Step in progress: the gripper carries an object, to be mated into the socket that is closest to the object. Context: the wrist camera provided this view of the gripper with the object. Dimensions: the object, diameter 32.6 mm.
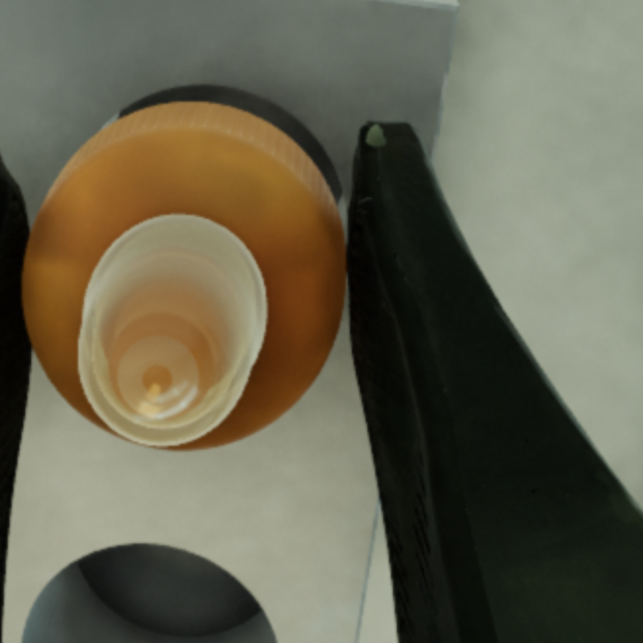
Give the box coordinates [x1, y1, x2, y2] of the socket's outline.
[69, 85, 346, 353]
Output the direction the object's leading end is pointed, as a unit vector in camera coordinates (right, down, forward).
[0.02, 0.04, 1.00]
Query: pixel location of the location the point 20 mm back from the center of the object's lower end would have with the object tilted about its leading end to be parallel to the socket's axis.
[163, 330]
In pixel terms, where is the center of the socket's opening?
[206, 221]
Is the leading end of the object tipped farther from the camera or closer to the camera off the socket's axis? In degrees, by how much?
13 degrees farther
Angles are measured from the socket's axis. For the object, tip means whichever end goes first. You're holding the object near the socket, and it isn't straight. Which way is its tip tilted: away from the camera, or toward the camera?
away
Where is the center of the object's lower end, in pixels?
[191, 255]
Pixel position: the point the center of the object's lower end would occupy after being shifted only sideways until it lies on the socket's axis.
[187, 272]
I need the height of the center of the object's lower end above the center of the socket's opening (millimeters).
17
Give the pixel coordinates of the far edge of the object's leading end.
[137, 400]
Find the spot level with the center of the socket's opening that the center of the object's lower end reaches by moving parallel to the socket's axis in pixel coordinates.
[209, 206]
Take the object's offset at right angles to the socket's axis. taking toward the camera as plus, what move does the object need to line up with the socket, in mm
-2 mm
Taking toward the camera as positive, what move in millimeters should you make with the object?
-2 mm
